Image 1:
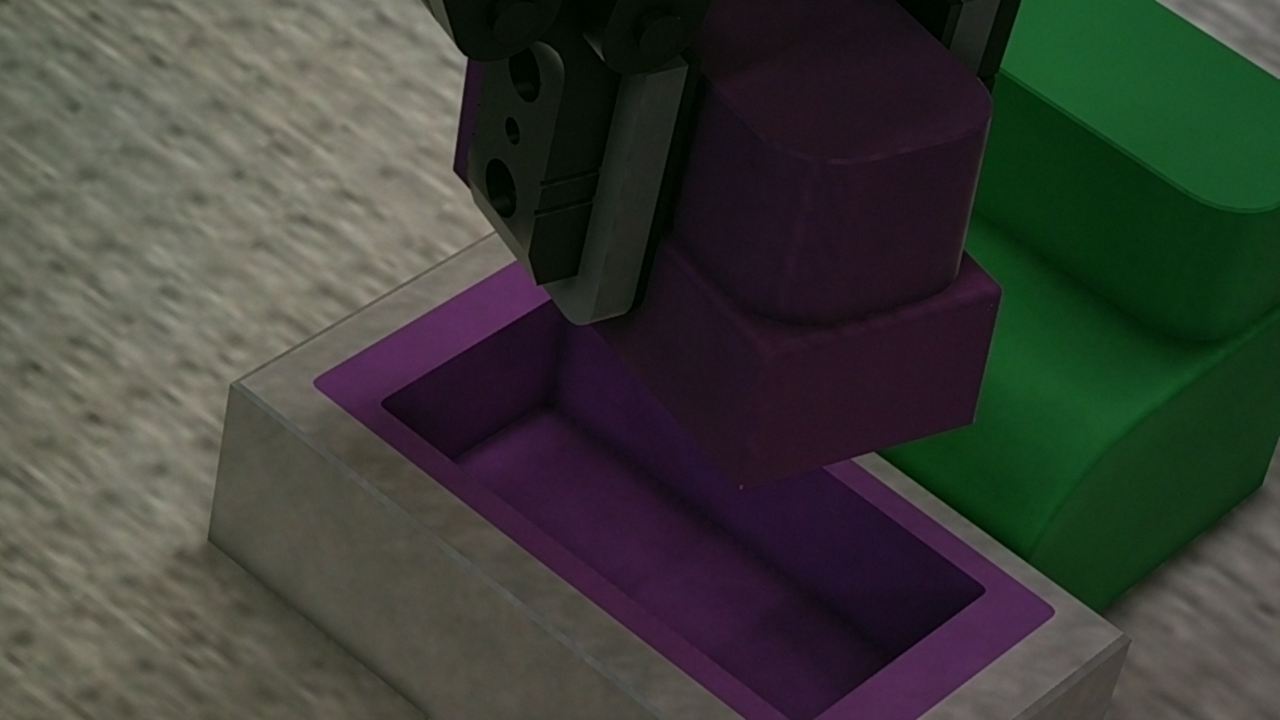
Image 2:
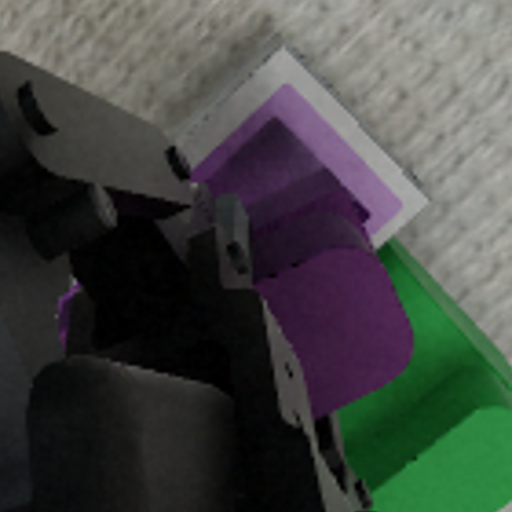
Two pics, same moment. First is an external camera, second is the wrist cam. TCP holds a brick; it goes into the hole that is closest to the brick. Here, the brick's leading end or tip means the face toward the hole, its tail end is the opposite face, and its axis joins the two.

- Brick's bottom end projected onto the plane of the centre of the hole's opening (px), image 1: [658, 492]
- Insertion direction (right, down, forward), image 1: [-0.17, 0.73, 0.66]

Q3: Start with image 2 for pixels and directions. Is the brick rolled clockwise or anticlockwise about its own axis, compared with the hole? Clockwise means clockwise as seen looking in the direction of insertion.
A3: Clockwise

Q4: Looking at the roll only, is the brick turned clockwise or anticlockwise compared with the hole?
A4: Clockwise
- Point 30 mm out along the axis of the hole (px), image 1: [728, 304]
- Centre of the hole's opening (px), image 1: [681, 496]
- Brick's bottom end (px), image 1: [706, 291]

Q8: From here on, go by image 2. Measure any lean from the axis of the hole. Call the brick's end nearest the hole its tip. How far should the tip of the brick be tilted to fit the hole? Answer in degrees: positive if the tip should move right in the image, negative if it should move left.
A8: +4°

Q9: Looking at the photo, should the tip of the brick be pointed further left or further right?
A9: It should be pointed further right.
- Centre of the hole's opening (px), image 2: [225, 257]
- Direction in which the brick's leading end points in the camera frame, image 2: [-0.07, -0.34, 0.94]

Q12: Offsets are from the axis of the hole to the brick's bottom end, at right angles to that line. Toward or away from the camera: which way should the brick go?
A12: Away from the camera

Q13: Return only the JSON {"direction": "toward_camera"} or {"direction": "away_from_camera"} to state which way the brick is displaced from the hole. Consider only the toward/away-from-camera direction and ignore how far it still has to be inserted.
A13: {"direction": "toward_camera"}
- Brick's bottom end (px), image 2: [225, 296]
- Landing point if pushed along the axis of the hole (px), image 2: [226, 246]
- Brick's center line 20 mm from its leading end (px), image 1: [731, 144]
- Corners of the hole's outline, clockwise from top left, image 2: [82, 298], [275, 114], [373, 215], [180, 385]
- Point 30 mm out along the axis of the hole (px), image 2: [224, 305]
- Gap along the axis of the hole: 31 mm

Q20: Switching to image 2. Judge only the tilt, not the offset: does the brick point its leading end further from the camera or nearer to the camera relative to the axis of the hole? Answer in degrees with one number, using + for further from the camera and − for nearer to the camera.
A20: 2
